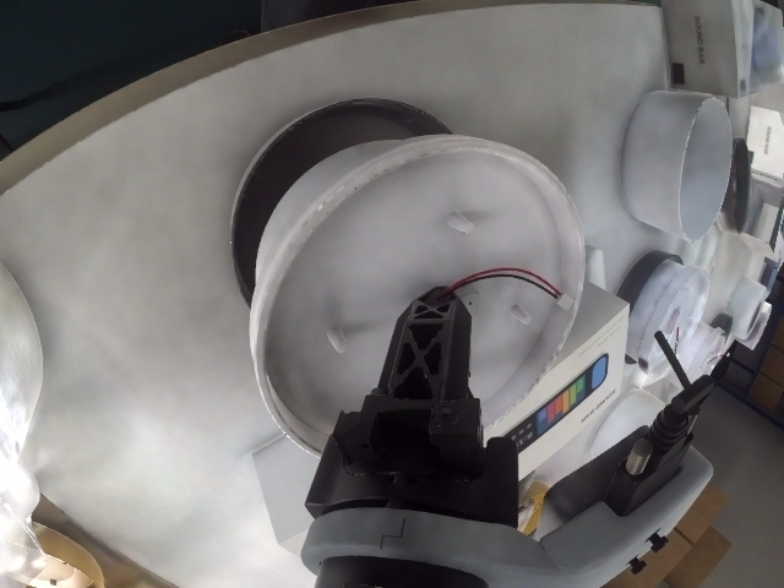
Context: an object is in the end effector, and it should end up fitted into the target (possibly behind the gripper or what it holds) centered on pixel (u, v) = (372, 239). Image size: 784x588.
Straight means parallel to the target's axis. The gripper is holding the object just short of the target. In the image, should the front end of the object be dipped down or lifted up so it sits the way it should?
down

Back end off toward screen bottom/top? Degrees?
Toward screen bottom, 2°

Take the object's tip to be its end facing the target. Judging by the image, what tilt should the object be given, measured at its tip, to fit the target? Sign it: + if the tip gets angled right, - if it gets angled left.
-2°

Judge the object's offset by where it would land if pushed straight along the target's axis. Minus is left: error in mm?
-1.4 mm

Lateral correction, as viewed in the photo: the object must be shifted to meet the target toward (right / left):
Right

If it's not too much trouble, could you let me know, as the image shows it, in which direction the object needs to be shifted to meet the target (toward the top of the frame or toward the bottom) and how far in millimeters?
Toward the top of the frame, 11.6 mm

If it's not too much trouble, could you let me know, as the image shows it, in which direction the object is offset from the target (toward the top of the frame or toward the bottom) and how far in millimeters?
Toward the bottom of the frame, 11.6 mm
